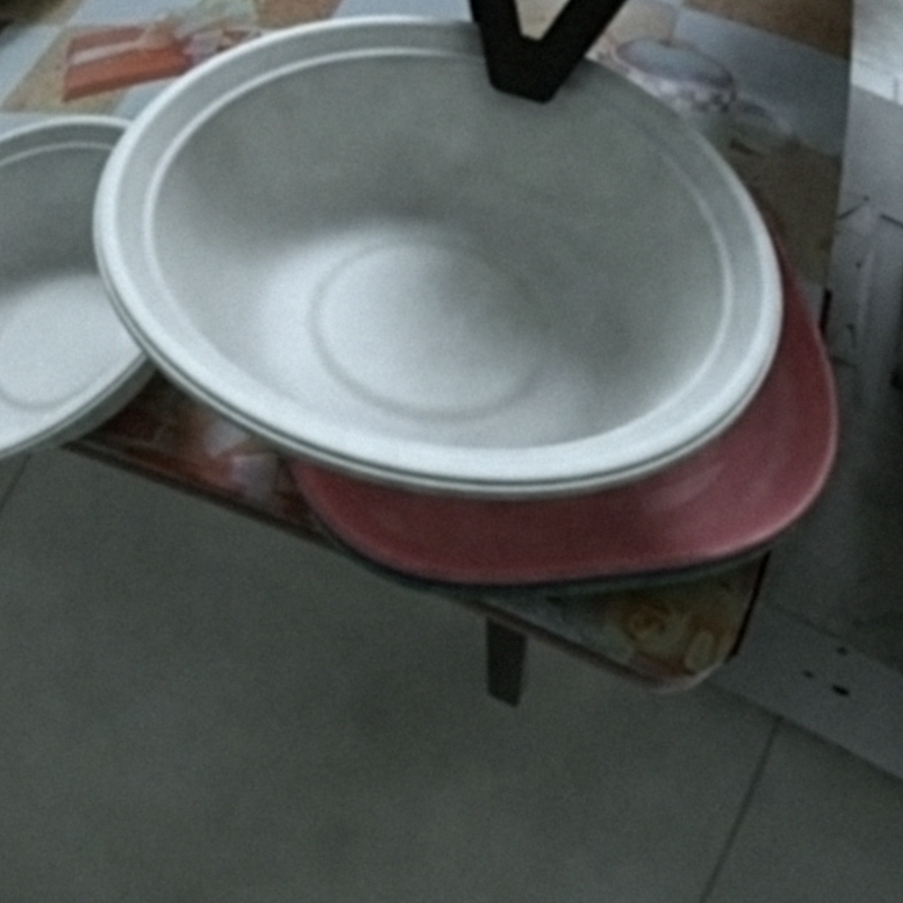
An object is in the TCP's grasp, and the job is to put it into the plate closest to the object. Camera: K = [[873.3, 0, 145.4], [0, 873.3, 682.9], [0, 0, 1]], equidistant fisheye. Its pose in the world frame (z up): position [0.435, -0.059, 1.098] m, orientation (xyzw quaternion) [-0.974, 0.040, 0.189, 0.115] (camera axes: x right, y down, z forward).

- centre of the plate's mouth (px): (544, 304)
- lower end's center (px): (433, 322)
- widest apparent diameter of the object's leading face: 336 px
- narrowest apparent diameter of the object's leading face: 251 px
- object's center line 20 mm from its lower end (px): (440, 263)
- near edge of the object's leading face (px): (437, 465)
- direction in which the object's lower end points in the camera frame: [0.19, 0.29, 0.94]
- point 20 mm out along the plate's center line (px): (544, 254)
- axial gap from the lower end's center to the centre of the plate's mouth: 16 mm
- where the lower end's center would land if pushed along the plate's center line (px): (439, 358)

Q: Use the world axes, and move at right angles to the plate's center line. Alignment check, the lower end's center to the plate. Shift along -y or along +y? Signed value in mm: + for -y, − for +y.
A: -11

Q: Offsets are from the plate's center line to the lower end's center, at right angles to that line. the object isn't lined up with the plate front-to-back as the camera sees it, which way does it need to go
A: back, away from the camera

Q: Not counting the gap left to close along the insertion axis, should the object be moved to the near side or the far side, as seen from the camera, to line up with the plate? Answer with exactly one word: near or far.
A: far

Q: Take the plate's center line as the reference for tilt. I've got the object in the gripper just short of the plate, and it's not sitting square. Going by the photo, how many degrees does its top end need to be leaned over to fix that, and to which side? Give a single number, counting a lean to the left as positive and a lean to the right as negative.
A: 11°

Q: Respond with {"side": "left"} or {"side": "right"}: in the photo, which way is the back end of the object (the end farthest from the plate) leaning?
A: {"side": "right"}

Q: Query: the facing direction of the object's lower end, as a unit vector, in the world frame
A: [-0.20, -0.06, -0.98]

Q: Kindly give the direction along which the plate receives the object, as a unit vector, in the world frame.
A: [0.00, 0.00, -1.00]

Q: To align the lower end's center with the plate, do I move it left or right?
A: right

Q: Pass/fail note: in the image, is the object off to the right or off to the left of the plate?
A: Off to the left

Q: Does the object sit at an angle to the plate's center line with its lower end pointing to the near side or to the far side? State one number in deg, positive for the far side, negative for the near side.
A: -5

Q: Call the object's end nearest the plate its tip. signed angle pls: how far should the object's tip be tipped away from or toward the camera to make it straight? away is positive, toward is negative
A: +5°
